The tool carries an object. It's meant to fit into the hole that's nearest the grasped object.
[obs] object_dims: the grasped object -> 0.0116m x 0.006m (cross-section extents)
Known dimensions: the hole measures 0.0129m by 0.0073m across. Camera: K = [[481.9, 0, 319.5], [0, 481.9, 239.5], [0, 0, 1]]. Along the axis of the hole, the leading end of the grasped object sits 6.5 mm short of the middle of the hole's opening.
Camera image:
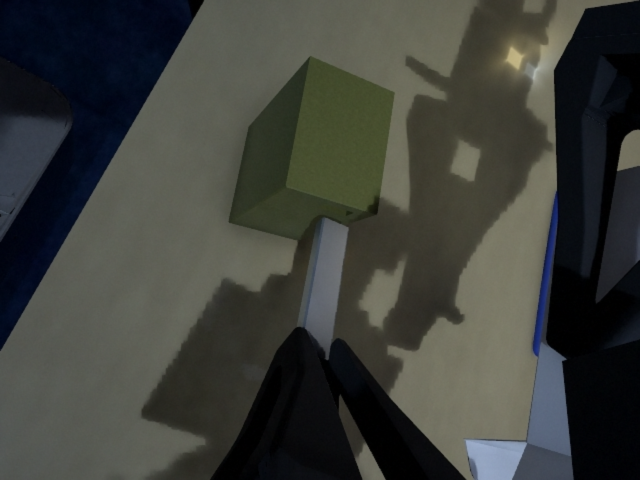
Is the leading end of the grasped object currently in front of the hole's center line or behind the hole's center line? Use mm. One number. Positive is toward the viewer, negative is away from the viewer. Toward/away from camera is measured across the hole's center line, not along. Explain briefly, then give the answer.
Leading end at (333, 225), hole at (335, 210)
Gap along the axis ≈ 6.5 mm
Pushed straight in, it lands at (335, 209)
Its miss has a component of 0.2 px toward the viewer
Scale that way ≈ 0.72 px/mm
Offset = 0.2 / 0.72 = 0.3 mm
=> +0.3
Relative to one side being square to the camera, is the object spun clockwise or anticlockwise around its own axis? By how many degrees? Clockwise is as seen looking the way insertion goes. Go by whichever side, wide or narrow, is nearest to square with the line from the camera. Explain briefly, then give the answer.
Across its leading end, its midline runs from (319, 220) to (345, 231)
Square to the camera, that would run from (318, 223) to (347, 228)
So it's rolled about 23° clockwise
=> clockwise, 23 degrees
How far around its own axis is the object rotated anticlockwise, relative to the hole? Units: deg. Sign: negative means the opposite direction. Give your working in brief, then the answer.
Across its leading end, its midline runs from (319, 220) to (345, 231)
Matched to the hole, that would run from (320, 220) to (345, 231)
So it's rolled about 1° anticlockwise
=> +1
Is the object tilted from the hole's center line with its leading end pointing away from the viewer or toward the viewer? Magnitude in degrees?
away, 19 degrees
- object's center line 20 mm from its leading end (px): (325, 270)
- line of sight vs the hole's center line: 74 degrees
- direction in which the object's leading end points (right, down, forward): [0.15, -0.84, 0.52]
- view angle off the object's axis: 57 degrees
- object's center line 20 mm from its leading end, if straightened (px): (324, 276)
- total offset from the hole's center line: 0.3 mm
